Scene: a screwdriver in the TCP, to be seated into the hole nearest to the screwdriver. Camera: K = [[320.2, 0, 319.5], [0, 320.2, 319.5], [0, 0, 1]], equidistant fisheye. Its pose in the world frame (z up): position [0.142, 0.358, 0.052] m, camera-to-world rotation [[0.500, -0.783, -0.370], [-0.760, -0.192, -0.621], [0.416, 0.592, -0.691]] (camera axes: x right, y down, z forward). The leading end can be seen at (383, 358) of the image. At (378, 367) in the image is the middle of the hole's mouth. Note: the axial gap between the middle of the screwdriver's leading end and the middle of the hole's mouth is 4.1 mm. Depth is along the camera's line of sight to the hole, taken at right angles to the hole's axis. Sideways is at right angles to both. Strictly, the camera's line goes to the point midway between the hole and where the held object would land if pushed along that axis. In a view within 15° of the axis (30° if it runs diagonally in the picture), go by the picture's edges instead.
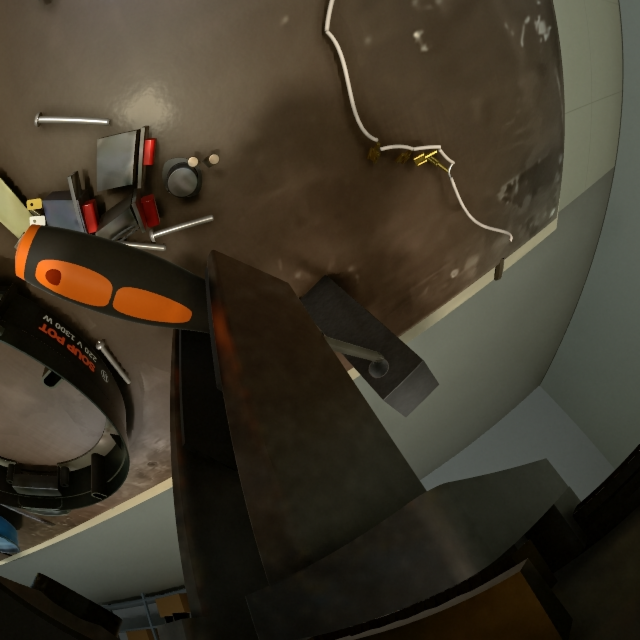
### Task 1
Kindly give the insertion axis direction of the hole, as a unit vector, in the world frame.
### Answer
[-0.38, -0.93, 0.00]
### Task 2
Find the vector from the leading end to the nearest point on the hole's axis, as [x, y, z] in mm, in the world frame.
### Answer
[-4.7, 1.9, -0.2]
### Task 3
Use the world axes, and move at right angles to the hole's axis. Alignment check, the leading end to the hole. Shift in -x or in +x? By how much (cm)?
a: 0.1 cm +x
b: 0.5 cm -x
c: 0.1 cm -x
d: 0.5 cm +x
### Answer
b
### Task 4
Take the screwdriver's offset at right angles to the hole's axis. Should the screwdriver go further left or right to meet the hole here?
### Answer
left
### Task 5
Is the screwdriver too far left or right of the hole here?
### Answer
right
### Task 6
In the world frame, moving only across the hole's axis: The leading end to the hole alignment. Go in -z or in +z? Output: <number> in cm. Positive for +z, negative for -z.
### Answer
0.0
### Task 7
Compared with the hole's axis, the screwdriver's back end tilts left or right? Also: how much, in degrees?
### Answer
17.8 degrees left
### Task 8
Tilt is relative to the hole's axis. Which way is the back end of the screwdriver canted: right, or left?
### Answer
It's canted left.
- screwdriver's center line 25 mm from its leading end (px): (351, 349)
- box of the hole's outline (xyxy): [369, 358, 387, 377]
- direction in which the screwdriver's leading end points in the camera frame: [0.71, 0.25, 0.65]
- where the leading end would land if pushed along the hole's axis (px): (386, 361)
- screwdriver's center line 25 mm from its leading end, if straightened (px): (363, 337)
